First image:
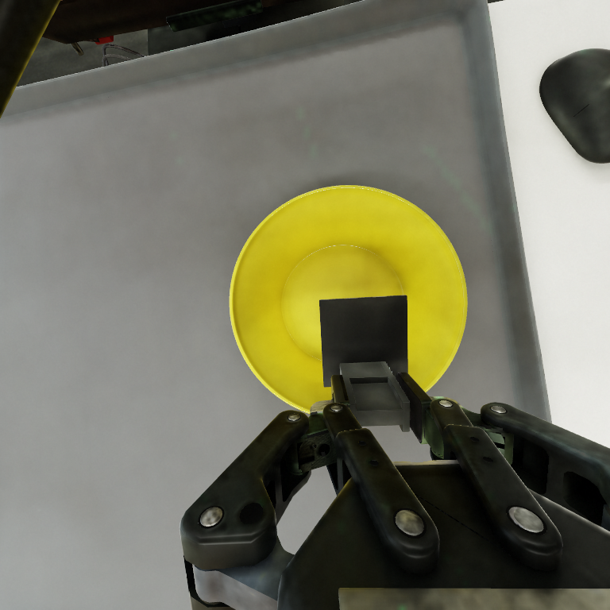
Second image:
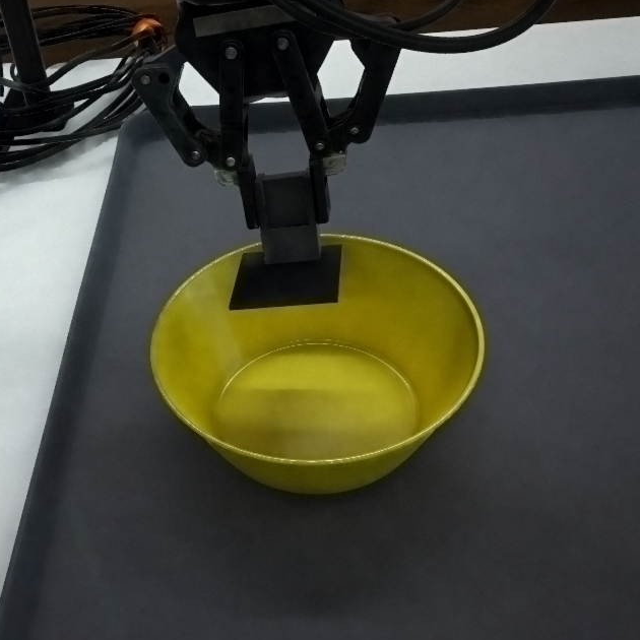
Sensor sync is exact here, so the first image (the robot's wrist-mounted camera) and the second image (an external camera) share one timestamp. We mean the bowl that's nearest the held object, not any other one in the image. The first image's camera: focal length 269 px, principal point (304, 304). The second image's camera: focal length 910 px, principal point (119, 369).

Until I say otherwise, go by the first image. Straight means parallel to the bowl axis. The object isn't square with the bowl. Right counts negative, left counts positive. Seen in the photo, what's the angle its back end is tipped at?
-6°

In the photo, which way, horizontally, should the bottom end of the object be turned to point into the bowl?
Right

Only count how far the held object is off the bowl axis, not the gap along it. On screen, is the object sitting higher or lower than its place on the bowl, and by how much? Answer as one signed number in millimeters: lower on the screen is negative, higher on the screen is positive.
-29.1 mm

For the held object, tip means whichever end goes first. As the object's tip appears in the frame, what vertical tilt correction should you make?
Tip tilted down
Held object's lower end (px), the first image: (362, 340)
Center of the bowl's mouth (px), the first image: (341, 300)
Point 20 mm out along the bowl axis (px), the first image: (340, 297)
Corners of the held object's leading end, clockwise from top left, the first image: (319, 299), (406, 294), (404, 378), (323, 381)
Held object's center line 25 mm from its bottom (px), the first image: (370, 354)
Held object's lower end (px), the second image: (288, 282)
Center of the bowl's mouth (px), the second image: (310, 334)
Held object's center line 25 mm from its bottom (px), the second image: (282, 241)
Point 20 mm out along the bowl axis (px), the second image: (309, 307)
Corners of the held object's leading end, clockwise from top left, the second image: (244, 265), (343, 256), (338, 302), (229, 310)
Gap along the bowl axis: 11.8 mm
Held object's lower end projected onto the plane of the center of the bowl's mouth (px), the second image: (289, 298)
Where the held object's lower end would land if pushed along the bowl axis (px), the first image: (361, 339)

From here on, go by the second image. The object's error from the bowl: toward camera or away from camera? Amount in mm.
Away from camera, 30.8 mm.

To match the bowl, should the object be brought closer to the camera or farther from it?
Closer
